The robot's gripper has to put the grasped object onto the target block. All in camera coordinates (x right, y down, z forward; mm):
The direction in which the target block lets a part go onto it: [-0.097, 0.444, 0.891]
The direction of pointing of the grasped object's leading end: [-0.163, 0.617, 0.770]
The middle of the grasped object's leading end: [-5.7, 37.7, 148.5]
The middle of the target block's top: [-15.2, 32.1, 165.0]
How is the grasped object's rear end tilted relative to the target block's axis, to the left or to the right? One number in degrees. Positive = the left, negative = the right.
-4
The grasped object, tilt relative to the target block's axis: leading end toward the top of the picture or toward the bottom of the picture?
down
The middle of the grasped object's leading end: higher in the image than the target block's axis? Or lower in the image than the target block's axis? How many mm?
lower, 12.3 mm
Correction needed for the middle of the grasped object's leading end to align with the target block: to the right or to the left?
left
